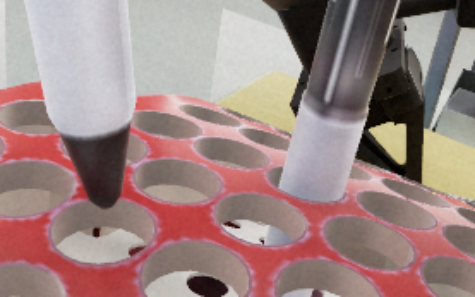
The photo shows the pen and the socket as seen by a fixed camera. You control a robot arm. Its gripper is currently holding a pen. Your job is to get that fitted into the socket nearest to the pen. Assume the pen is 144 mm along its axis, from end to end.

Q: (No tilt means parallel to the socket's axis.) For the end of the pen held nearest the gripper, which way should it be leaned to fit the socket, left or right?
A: right

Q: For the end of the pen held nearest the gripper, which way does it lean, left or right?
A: left

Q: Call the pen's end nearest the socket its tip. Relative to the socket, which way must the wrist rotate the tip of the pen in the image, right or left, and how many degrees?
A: Left, 10 degrees

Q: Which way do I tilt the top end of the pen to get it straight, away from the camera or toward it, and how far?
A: Toward the camera, 4 degrees

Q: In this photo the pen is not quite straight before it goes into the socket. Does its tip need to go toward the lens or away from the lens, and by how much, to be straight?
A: Away from the lens, 4°
